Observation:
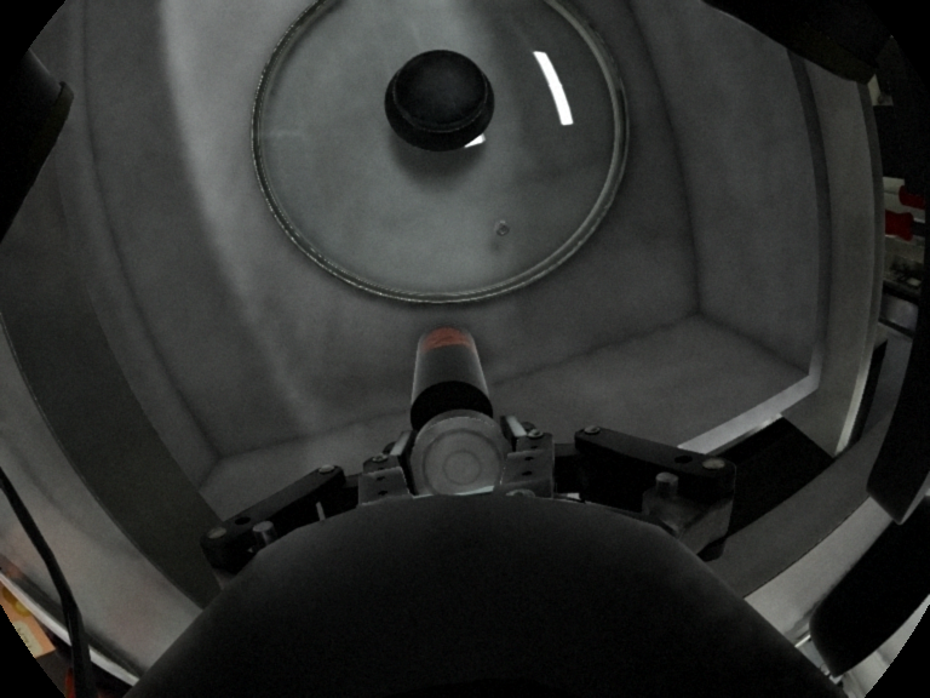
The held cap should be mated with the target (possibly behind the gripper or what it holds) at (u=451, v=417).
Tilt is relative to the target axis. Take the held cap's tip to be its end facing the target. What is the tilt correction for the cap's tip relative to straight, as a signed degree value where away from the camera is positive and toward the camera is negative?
-19°
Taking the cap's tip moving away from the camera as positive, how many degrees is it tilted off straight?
19°
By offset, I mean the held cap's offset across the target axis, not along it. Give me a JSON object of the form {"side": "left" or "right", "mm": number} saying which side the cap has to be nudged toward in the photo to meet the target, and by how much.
{"side": "left", "mm": 2.7}
